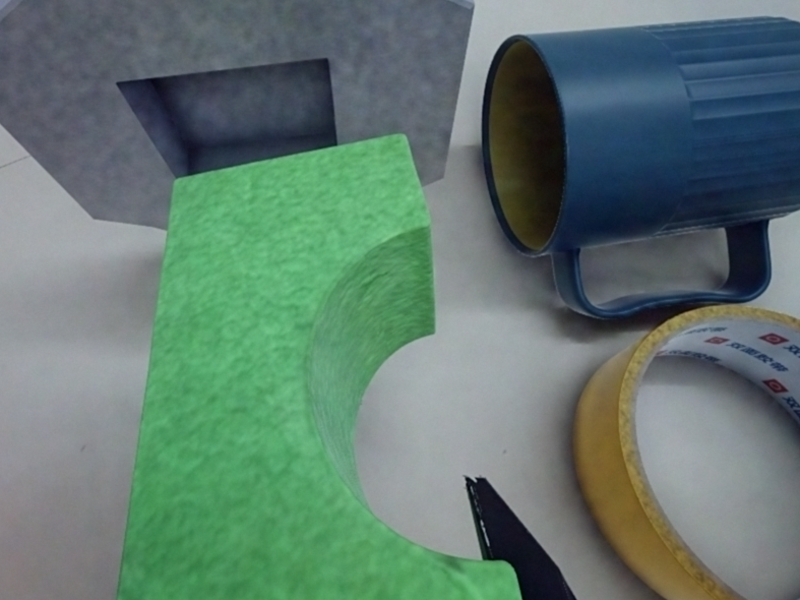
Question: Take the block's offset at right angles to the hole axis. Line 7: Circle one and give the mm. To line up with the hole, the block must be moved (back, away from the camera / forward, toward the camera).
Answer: Back, away from the camera, 4.3 mm
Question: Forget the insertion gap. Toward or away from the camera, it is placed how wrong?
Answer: Too much toward the camera
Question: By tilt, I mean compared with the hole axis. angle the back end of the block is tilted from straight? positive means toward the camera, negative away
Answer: +8°
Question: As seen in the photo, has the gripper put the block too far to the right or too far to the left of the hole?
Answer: It has put it too far to the right.
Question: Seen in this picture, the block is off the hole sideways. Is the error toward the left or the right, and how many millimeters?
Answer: Toward the right, 16.8 mm
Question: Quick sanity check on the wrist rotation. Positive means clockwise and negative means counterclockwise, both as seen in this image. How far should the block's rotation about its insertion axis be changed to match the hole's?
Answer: 6°
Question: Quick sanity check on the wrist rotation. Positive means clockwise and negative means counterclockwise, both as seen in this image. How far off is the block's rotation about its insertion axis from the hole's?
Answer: -6°
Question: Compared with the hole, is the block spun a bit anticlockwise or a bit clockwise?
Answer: anticlockwise
